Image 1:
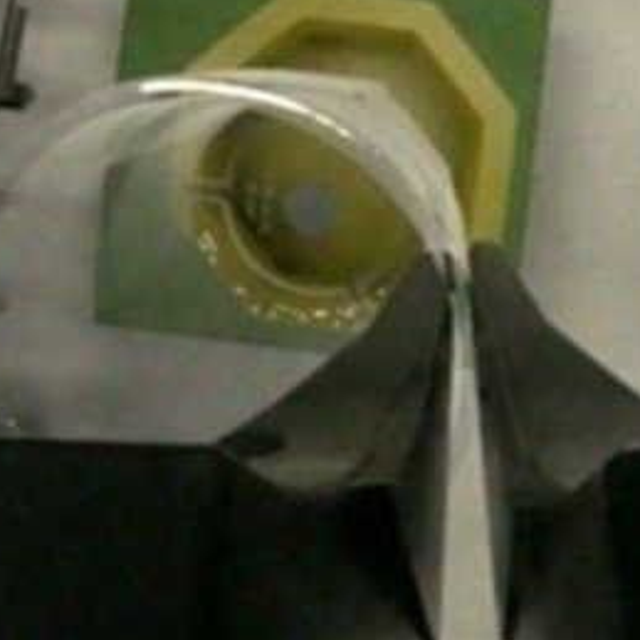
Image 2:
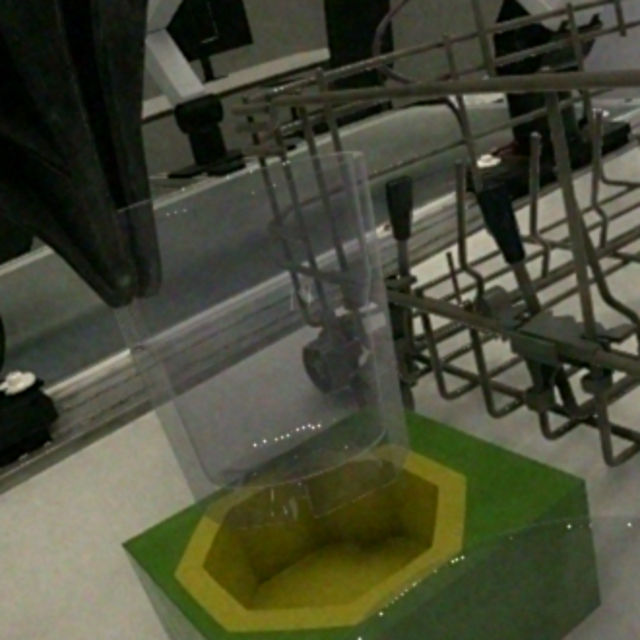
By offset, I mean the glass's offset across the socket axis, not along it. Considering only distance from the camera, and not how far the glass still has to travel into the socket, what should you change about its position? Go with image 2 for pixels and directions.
Move it closer to the camera

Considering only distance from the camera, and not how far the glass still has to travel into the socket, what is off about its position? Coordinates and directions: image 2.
It is too far from the camera

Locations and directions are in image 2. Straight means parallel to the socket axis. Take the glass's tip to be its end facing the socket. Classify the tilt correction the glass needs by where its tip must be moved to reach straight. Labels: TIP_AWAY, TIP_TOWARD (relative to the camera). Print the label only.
TIP_AWAY
